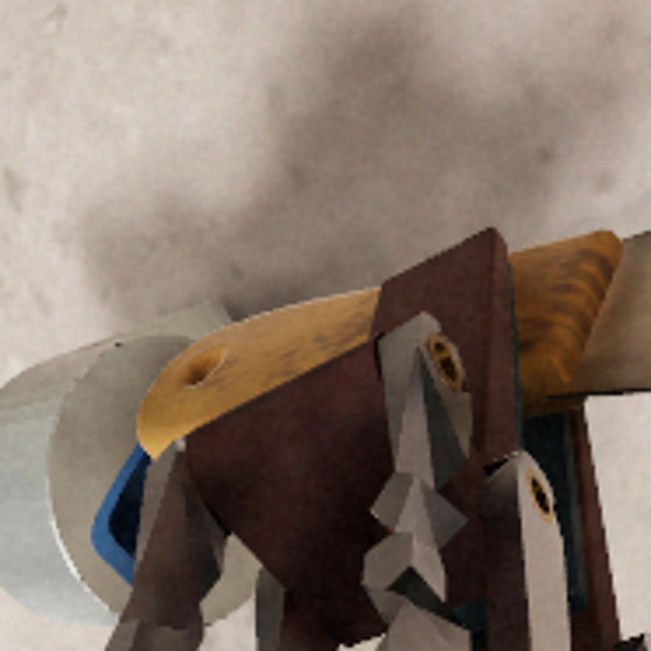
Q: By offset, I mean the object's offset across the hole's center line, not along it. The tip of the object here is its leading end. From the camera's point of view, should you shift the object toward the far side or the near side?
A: The far side
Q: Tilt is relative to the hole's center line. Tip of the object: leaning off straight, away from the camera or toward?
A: Toward
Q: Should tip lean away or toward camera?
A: away
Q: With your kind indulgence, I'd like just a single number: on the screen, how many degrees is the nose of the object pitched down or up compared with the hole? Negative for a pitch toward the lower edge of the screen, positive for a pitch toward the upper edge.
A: -3°
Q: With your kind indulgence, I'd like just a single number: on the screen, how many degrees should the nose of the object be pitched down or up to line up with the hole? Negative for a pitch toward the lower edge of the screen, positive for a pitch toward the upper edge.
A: +3°
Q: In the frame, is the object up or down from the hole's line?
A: It's up from the line in the frame.
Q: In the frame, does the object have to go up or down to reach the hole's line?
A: It has to go down in the frame.
